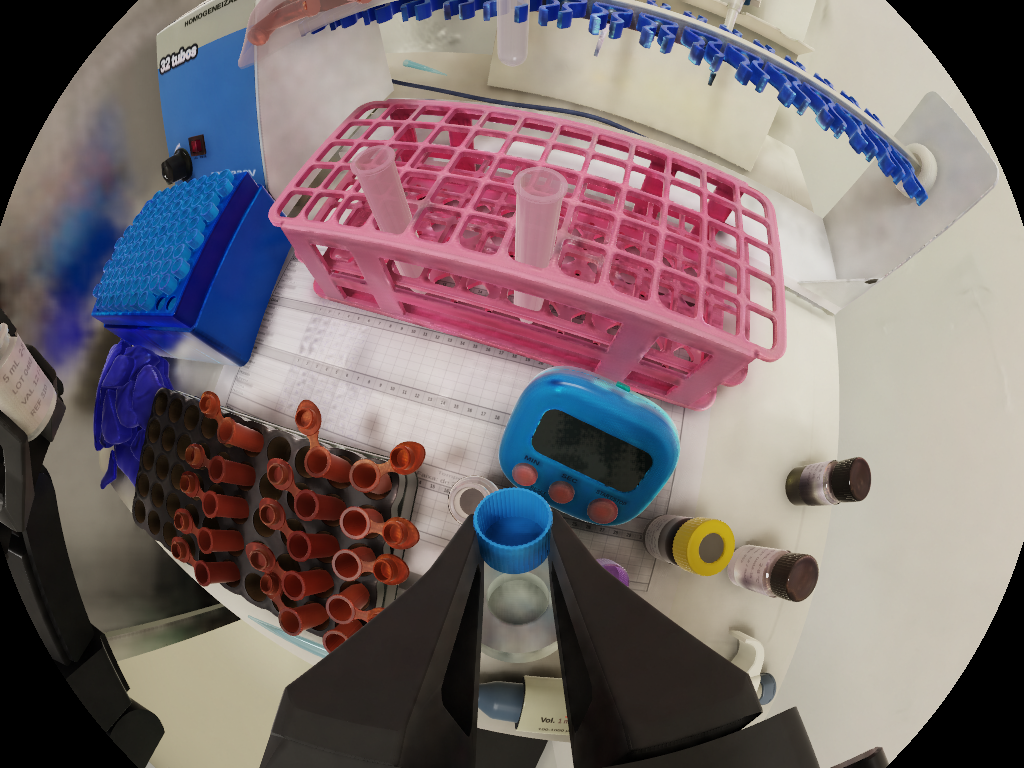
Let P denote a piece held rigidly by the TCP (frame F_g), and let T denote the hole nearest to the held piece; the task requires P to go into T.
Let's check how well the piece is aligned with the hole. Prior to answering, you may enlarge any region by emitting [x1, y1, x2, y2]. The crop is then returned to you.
[430, 490, 630, 690]
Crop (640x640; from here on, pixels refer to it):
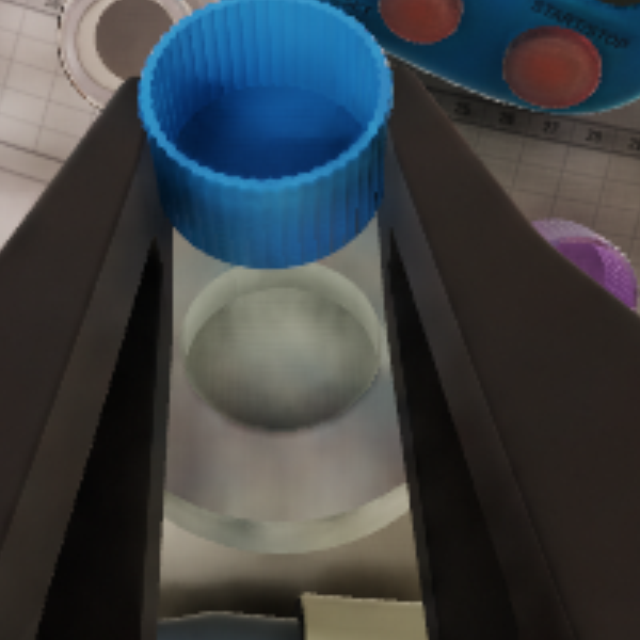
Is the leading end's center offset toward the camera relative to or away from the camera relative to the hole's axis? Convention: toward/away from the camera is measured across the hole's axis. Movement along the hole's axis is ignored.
Toward
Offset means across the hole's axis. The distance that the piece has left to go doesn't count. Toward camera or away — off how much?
1.7 mm toward the camera.
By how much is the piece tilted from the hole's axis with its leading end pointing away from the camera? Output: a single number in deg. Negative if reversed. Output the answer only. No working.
+0.4
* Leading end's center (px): (271, 175)
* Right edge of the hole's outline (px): (381, 336)
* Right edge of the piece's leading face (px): (387, 168)
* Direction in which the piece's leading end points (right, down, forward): [0.04, 0.84, 0.53]
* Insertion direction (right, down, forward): [0.03, 0.85, 0.53]
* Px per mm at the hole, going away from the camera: 7.3
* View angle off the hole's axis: 25.1°
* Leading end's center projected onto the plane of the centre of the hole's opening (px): (279, 354)
